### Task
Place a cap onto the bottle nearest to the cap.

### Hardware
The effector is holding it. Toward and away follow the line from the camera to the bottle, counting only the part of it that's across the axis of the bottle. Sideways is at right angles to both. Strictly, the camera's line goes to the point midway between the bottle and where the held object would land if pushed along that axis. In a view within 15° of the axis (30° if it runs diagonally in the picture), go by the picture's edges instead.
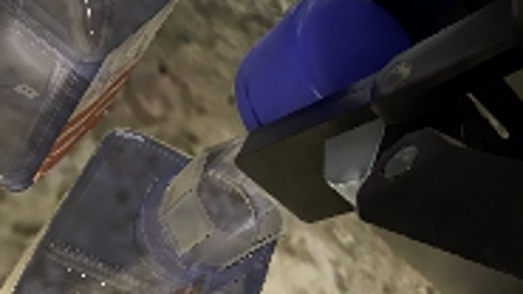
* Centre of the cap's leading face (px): (304, 104)
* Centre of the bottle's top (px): (247, 190)
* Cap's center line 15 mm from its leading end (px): (344, 72)
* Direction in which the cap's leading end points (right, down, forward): [-0.61, 0.39, 0.69]
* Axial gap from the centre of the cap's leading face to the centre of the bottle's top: 19 mm
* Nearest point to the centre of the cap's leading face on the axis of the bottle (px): (289, 158)
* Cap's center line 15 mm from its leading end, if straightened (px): (342, 71)
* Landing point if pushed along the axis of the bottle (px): (263, 139)
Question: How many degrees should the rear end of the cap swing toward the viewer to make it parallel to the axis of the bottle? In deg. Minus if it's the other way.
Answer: 1
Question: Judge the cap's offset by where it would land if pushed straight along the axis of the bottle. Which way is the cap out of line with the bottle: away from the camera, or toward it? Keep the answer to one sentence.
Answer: It is out of line away from the camera.
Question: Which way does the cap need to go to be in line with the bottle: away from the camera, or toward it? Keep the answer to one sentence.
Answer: It needs to go toward the camera.
